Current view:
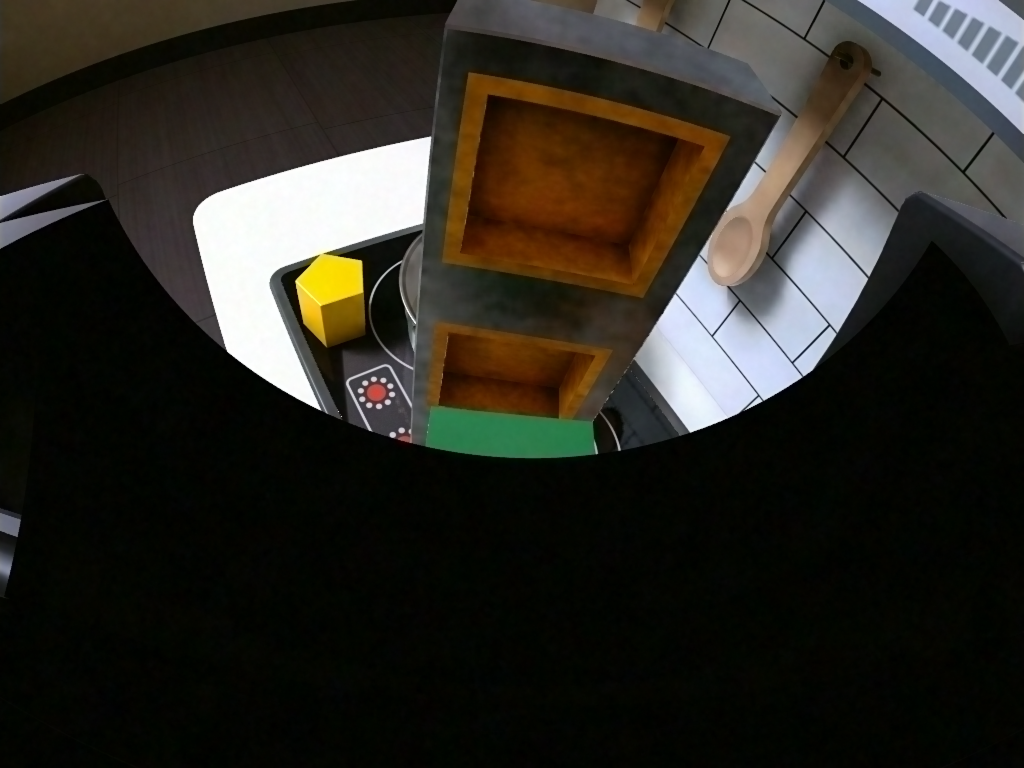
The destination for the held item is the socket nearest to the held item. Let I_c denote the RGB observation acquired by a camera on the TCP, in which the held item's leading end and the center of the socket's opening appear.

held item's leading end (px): (504, 454)
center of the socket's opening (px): (510, 382)
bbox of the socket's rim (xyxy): [438, 332, 595, 422]
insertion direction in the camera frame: [0.06, -0.84, 0.54]
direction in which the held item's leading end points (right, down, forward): [0.03, -0.79, 0.61]

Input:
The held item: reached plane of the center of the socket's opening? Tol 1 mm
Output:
no
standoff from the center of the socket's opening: 25.2 mm
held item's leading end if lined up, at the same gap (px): (504, 461)
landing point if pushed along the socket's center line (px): (509, 373)

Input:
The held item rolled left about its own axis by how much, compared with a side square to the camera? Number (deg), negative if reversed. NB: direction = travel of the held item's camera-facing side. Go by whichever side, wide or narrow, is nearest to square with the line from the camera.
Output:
-5

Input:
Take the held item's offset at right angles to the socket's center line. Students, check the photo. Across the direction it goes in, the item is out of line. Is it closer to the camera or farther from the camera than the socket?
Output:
Closer

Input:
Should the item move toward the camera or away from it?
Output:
away

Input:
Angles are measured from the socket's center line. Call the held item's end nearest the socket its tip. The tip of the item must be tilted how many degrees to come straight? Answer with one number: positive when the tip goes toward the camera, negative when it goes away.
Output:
+5°

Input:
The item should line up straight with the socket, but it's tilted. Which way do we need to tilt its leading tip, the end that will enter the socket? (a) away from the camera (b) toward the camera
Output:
b

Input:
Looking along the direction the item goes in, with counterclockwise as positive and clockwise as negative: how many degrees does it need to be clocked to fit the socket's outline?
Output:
-4°

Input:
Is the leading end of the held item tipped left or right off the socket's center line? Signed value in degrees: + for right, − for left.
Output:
-1
